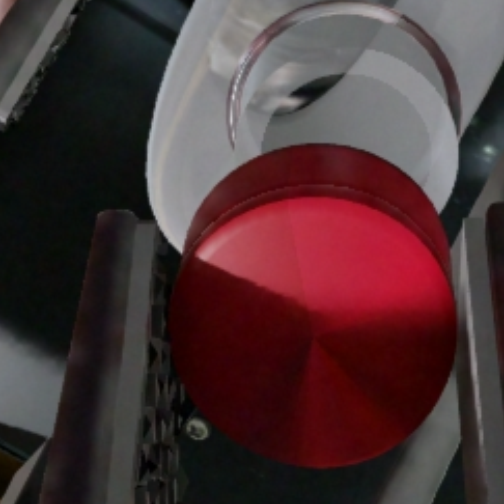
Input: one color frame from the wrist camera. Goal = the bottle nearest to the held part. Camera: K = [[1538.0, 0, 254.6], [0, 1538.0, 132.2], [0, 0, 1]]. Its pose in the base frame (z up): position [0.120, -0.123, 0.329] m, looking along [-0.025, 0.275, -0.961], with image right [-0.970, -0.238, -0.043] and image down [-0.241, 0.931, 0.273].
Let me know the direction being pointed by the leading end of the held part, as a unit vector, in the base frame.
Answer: [-0.02, 0.00, -1.00]
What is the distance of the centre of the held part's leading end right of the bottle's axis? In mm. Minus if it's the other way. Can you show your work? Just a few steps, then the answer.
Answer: Leading end at (317, 273), bottle at (346, 156)
Gap along the axis ≈ 3.3 mm
Pushed straight on, it lands at (317, 263)
Its miss has a component of 29.9 px left
Scale that way ≈ 8.89 px/mm
Offset = 29.9 / 8.89 = 3.4 mm
Answer: -3.4
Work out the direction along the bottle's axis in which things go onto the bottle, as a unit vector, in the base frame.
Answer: [0.00, 0.00, -1.00]
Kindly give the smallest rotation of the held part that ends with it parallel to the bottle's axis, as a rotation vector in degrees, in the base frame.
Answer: [0, -1, 0]
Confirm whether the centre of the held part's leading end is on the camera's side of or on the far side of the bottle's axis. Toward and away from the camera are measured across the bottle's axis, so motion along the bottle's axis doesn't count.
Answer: Far side
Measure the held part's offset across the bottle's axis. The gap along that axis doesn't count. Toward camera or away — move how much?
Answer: 12.6 mm toward the camera.
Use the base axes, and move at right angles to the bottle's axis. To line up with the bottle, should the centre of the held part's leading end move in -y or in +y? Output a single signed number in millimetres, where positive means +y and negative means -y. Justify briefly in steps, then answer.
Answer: Move right ≈ 3.4 mm, along [-0.96, -0.27, 0.00]
Move away from the camera ≈ -12.6 mm, along [-0.27, 0.96, 0.00]
y: 3.4 × -0.27 + -12.6 × 0.96 = -13.0 mm
Answer: -13.0
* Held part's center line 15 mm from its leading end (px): (314, 326)
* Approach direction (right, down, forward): [0.04, -0.27, 0.96]
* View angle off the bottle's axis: 17°
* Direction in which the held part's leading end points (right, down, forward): [0.06, -0.27, 0.96]
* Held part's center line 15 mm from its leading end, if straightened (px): (317, 326)
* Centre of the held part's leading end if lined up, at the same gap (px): (346, 165)
